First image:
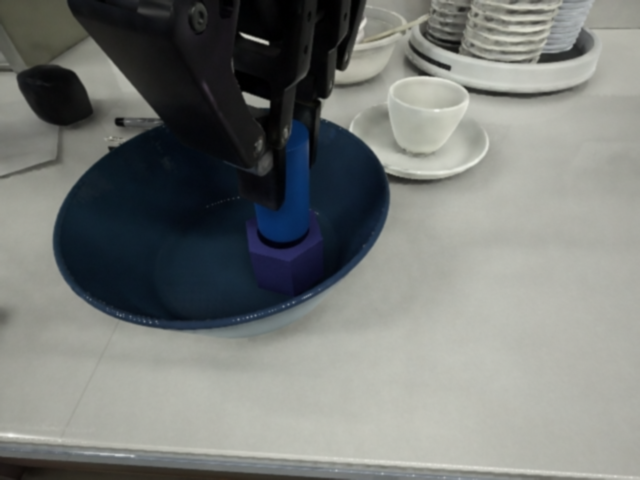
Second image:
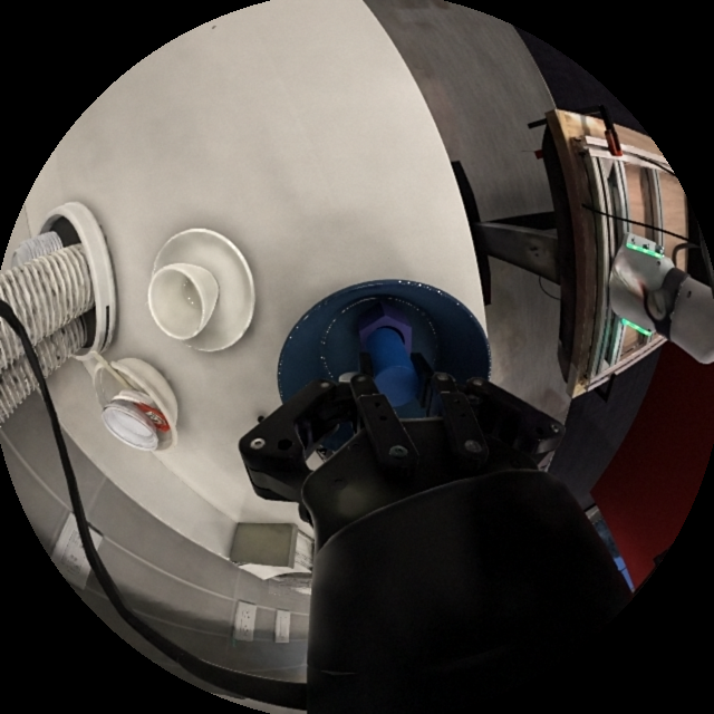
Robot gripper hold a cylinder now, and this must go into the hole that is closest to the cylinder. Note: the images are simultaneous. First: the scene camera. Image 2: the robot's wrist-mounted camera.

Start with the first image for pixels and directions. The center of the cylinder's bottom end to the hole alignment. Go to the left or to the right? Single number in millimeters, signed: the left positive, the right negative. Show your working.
Leading end at (284, 223), hole at (283, 229)
Gap along the axis ≈ 2.4 mm
Pushed straight in, it lands at (284, 226)
Its miss has a component of 1.6 px to the right
Scale that way ≈ 1.71 px/mm
Offset = 1.6 / 1.71 = 0.9 mm
=> 0.9

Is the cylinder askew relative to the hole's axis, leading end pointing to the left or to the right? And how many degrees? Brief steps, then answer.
Leading end at (284, 223)
10 mm back along its center line: (282, 211)
If it were straight, that would be at (282, 210)
The difference has a component of 0.6 px to the right
At about 1.79 px/mm, that's 0.6 / 1.79 = 0.3 mm
Its rear end leans asin(0.3 / 10) = 2° that way, so its leading end points to the left
=> 2 deg left

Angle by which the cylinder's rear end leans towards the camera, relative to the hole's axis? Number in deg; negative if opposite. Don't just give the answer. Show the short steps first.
If it were straight, the cylinder would be seen about 46° from end-on
It's seen about 44° from end-on
Its rear end leans 46 - 44 = 2° nearer to the camera, so its leading end points further from the camera
=> 2
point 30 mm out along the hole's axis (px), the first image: (277, 189)
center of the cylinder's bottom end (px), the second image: (383, 345)
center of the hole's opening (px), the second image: (386, 343)
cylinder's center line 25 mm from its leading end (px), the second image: (387, 360)
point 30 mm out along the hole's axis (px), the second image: (391, 362)
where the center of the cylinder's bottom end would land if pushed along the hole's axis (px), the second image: (383, 343)
